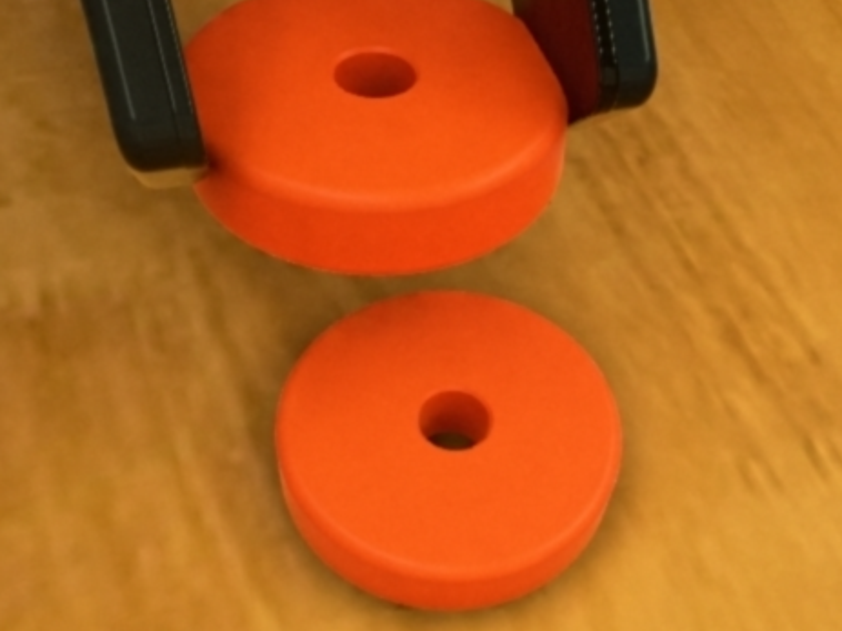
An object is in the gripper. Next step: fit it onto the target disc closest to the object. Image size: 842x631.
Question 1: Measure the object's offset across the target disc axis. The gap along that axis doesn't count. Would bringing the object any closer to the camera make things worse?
No
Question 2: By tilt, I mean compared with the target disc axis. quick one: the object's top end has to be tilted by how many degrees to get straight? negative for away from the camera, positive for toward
+5.2°
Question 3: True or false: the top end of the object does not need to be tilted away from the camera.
True
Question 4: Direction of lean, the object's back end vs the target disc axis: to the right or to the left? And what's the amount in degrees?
left, 3.1 degrees
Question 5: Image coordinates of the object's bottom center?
(379, 154)
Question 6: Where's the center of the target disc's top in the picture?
(454, 417)
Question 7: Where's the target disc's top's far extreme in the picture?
(457, 285)
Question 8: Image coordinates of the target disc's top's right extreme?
(624, 426)
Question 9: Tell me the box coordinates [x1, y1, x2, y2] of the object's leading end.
[187, 51, 561, 281]
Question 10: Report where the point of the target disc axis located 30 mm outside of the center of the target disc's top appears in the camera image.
(476, 222)
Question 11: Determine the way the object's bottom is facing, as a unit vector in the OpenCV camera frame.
[-0.10, 0.61, 0.78]
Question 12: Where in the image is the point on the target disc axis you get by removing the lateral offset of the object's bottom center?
(466, 311)
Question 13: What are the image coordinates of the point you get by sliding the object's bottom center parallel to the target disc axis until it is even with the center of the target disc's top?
(379, 272)
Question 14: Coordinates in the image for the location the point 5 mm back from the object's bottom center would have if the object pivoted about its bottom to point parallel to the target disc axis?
(379, 115)
